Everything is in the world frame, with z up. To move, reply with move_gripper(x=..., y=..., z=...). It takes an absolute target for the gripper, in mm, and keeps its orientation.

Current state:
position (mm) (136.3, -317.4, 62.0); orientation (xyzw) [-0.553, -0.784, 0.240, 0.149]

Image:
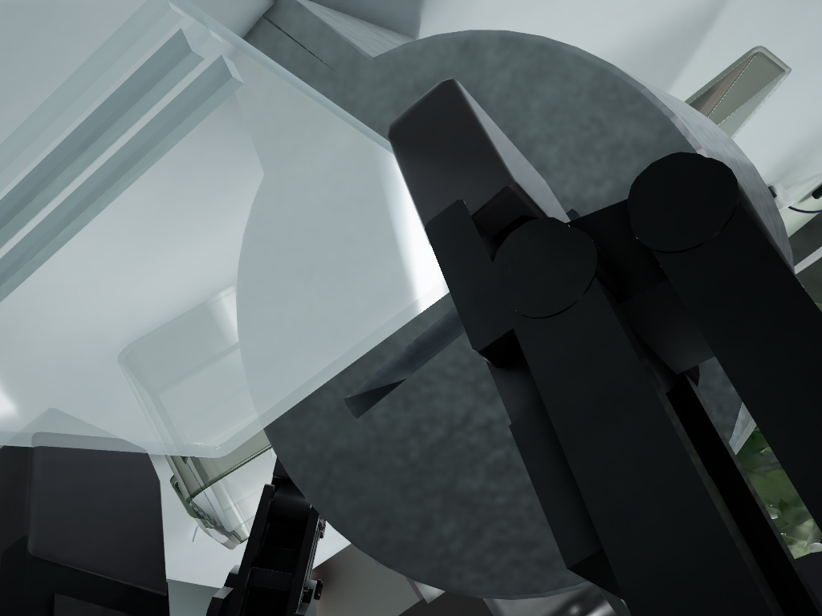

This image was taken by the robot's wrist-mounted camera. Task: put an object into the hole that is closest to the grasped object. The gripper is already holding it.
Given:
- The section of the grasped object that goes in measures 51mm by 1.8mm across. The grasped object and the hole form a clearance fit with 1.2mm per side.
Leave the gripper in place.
move_gripper(x=136.3, y=-317.4, z=62.0)
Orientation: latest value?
[-0.553, -0.784, 0.240, 0.149]
